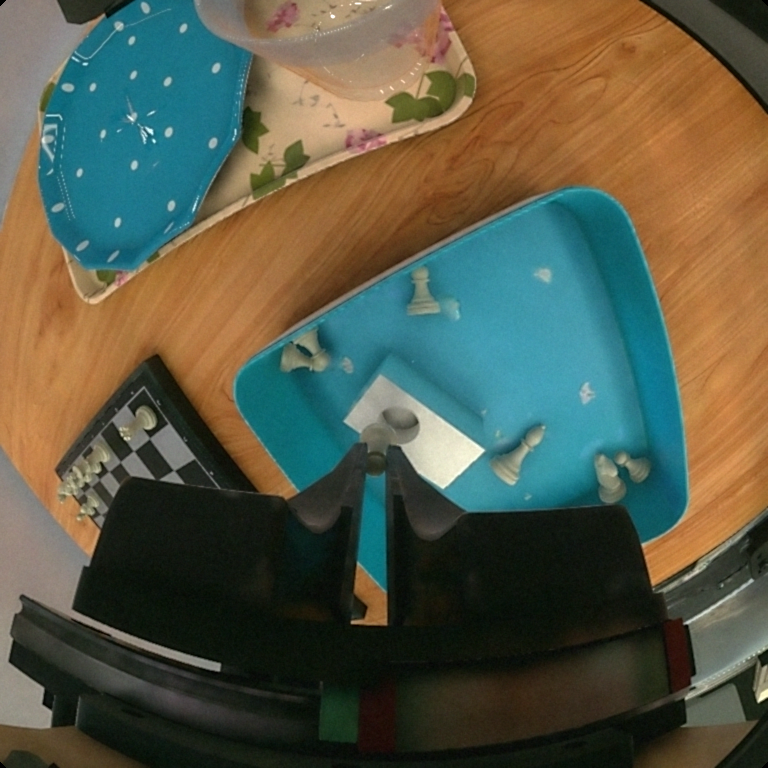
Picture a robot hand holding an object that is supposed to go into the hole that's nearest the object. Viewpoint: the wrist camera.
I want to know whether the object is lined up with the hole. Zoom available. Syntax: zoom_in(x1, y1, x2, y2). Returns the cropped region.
zoom_in(330, 350, 460, 480)
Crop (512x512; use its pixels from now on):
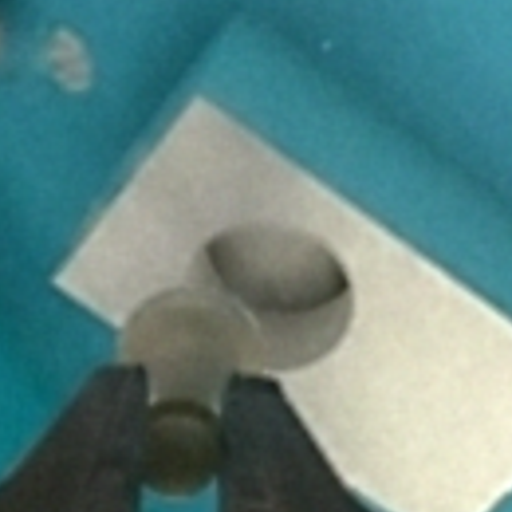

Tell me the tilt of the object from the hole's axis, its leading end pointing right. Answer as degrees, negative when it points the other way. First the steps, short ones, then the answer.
Leading end at [192, 346]
20 mm back along its center line: [177, 456]
If it were straight, that would be at [154, 451]
The difference has a component of 23.0 px right
At about 10.12 px/mm, that's 23.0 / 10.12 = 2.3 mm
Its tail end leans asin(2.3 / 20) = 7° that way, so its leading end points left
So: -7

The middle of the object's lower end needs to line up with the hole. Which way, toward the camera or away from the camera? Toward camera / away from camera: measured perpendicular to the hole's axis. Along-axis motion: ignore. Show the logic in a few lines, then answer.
Leading end at [192, 346], hole at [267, 299]
Gap along the axis ≈ 18.9 mm
Pushed straight in, it lands at [221, 266]
Its miss has a component of 17.3 px toward the camera
Scale that way ≈ 7.06 px/mm
Offset = 17.3 / 7.06 = 2.5 mm
So: away

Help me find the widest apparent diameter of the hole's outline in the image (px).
173 px

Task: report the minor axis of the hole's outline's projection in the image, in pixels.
148 px

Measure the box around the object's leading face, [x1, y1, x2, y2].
[119, 284, 265, 406]

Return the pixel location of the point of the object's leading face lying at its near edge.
[211, 286]

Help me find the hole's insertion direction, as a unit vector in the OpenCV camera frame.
[0.18, -0.39, 0.90]
